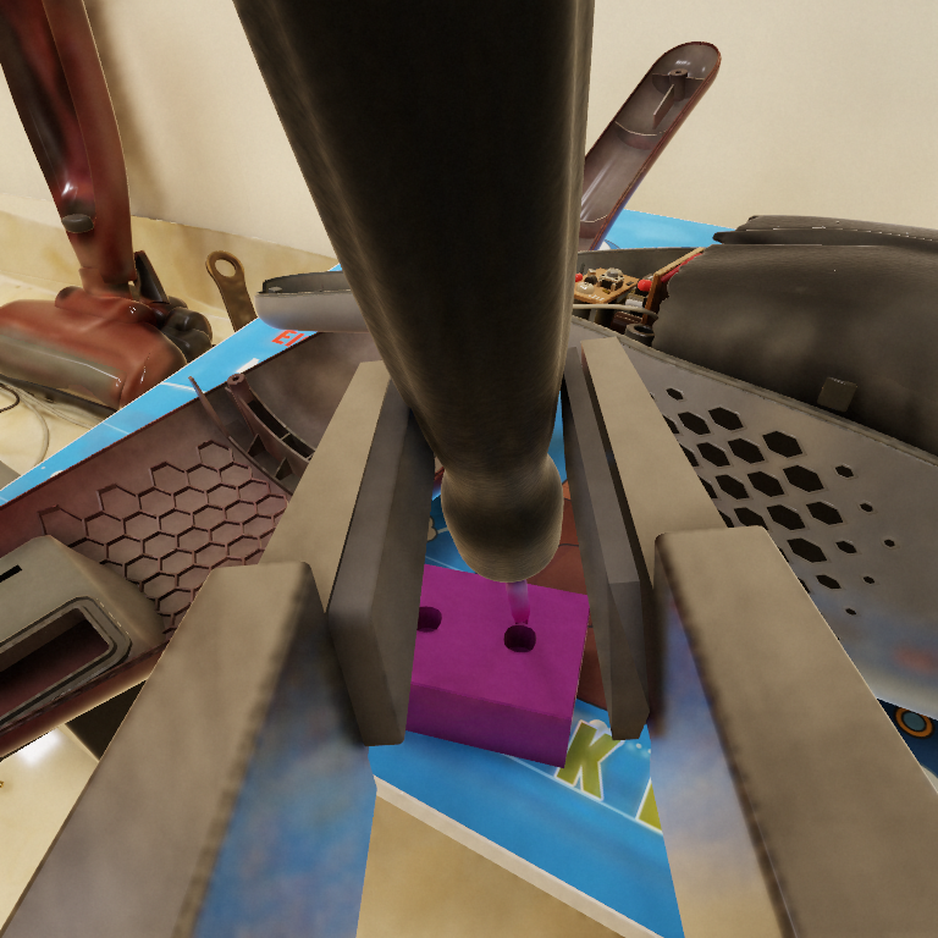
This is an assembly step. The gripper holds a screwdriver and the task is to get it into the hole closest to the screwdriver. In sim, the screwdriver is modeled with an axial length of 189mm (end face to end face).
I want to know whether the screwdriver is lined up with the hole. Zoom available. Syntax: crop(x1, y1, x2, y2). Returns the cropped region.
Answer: crop(420, 510, 590, 680)
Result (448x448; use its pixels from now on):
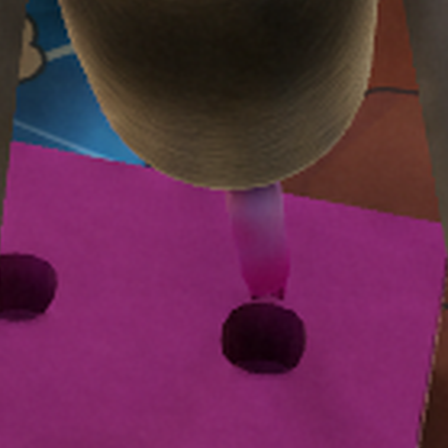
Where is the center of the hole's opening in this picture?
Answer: [263, 338]
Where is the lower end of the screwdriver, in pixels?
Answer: [269, 291]
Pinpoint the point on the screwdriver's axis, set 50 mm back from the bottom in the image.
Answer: [248, 159]
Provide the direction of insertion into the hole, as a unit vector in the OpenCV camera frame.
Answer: [0.01, 0.75, 0.66]
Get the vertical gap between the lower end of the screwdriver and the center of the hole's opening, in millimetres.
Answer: 5.3 mm
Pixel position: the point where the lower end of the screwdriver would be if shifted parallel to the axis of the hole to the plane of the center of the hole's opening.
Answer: [267, 323]
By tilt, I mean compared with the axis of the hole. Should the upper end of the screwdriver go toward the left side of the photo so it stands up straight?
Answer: No
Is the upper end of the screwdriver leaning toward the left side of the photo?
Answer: Yes
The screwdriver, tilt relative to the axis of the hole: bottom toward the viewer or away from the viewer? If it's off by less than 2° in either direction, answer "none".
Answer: Away
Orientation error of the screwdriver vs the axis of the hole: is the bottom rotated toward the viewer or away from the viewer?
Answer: Away
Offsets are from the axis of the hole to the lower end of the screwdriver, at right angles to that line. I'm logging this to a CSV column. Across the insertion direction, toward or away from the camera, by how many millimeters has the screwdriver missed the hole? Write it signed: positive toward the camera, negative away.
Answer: -1.9
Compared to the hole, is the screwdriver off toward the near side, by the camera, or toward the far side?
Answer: Toward the far side, 1.9 mm.
